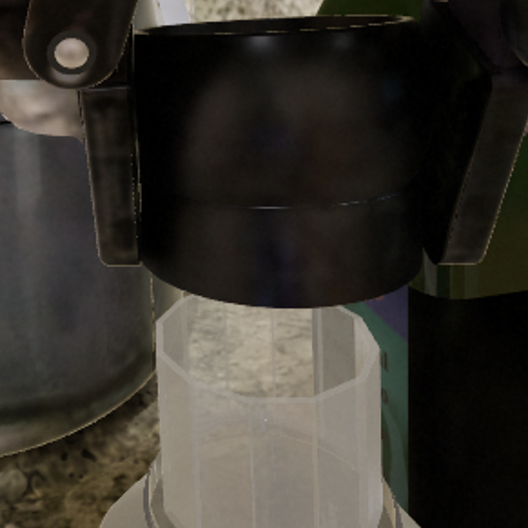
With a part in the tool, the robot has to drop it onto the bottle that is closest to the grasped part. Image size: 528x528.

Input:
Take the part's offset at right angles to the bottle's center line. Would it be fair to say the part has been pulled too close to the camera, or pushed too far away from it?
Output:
pulled

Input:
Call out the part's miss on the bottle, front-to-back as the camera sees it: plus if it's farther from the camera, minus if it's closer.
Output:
-8.0 mm

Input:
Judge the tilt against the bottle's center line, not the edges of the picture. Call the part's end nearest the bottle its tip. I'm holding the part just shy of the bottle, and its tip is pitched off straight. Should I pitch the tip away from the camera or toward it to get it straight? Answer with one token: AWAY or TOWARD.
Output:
AWAY

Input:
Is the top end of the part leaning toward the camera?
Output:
No

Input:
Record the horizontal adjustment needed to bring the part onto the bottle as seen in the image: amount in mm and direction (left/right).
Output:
2.7 mm left
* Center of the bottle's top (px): x=261, y=334
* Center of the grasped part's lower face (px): x=274, y=247
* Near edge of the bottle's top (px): x=262, y=404
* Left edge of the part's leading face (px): x=141, y=245
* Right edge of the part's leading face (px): x=419, y=251
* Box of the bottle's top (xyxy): [154, 284, 377, 403]
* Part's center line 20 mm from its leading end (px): x=269, y=134
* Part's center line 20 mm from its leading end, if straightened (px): x=270, y=135
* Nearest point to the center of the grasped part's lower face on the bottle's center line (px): x=258, y=229
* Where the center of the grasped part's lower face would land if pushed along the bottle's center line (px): x=278, y=360
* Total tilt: 3°
